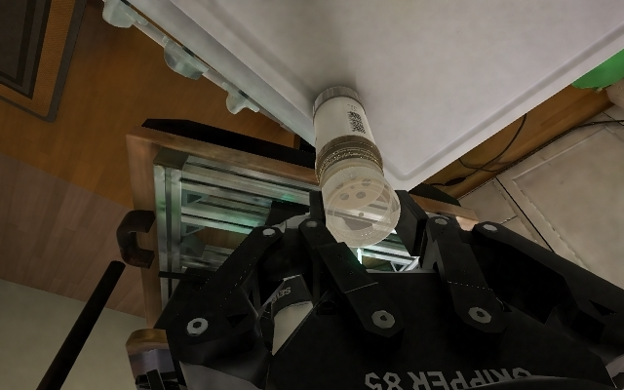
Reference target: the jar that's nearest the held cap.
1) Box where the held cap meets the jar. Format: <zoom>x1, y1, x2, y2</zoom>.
<zoom>290, 120, 420, 250</zoom>
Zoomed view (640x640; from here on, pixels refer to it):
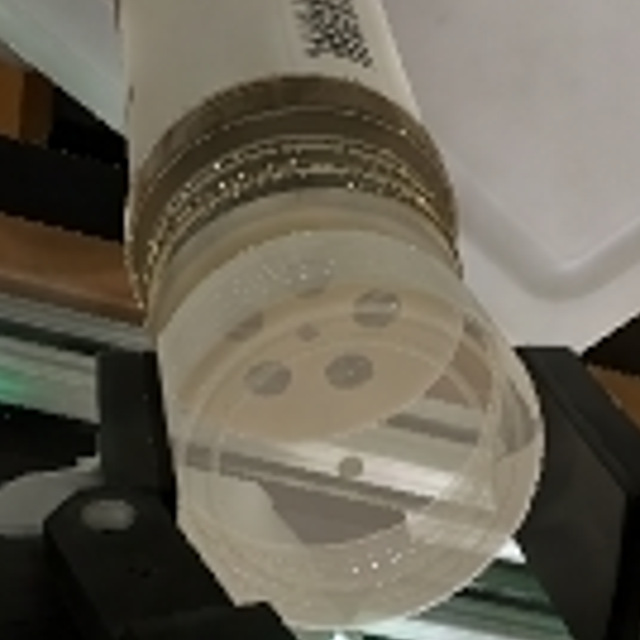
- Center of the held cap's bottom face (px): (322, 399)
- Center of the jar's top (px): (308, 334)
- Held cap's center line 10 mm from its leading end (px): (337, 437)
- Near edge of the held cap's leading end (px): (284, 236)
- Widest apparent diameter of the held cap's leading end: 360 px
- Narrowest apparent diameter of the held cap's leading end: 316 px
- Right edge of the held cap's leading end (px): (498, 356)
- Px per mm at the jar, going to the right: 8.1
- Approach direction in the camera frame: [-0.03, -0.67, 0.74]
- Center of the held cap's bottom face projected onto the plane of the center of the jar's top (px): (314, 359)
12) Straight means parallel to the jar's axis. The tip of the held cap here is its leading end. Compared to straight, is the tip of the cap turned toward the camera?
No
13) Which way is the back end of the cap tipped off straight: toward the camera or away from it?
The back end is tipped toward the camera.
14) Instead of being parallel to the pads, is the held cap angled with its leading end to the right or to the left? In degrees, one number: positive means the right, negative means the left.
0
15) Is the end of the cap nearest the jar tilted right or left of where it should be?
left
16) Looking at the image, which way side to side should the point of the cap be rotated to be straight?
Right
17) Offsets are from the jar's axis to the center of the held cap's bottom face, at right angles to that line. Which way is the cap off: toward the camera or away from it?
Away from the camera, 4.3 mm.
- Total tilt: 18°
